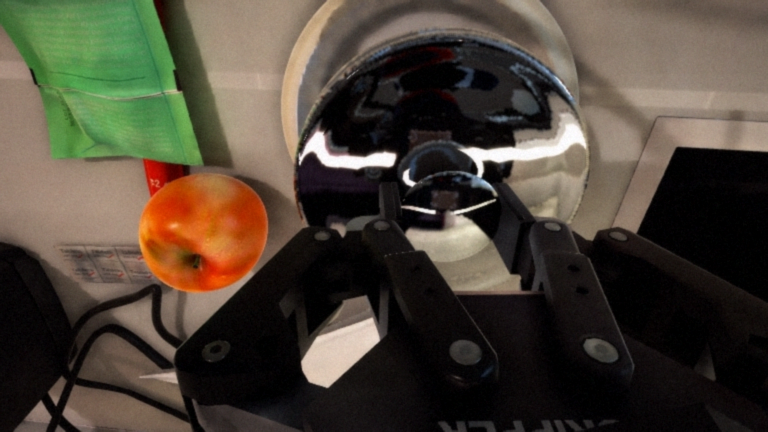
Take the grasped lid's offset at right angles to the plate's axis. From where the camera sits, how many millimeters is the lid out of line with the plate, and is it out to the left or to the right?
4.8 mm, to the right
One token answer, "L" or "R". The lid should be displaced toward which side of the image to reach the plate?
L
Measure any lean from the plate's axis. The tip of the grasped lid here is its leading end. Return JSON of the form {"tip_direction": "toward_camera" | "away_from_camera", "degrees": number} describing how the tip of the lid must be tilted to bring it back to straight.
{"tip_direction": "toward_camera", "degrees": 2}
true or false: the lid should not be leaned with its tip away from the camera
true
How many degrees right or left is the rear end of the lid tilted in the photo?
6° right.
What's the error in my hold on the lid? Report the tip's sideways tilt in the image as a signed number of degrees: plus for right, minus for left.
-6°
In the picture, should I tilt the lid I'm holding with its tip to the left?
No
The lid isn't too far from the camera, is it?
Yes, it is.
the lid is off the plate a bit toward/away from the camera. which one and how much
away, 10.8 mm
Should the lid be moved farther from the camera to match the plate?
No
